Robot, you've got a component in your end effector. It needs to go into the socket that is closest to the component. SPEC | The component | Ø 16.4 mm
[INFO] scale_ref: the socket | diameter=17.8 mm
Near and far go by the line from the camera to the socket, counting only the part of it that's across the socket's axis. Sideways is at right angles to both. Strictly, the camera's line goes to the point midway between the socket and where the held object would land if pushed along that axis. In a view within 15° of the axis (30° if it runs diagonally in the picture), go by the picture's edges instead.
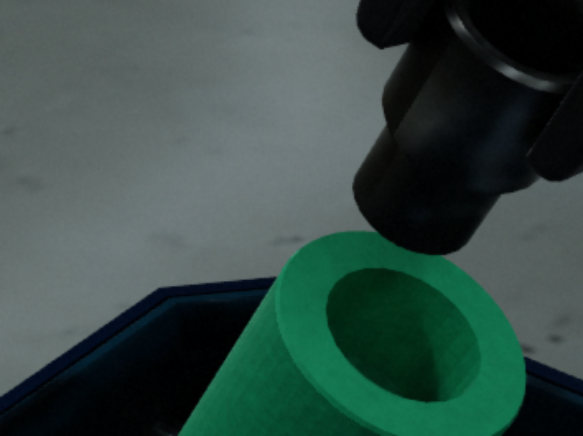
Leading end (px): (410, 209)
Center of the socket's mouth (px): (403, 333)
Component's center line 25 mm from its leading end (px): (533, 21)
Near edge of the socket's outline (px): (370, 381)
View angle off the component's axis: 50.7°
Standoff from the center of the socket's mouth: 19.6 mm
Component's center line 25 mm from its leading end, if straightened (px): (537, 22)
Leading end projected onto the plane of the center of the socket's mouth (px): (327, 331)

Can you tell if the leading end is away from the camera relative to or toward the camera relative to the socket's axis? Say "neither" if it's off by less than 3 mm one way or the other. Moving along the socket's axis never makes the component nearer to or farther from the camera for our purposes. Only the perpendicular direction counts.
Toward

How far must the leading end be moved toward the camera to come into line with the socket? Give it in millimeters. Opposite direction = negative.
-6.5

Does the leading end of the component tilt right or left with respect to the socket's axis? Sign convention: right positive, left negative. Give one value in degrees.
0.8

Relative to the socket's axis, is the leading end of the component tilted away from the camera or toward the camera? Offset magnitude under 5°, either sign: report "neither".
neither
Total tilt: 1.0°
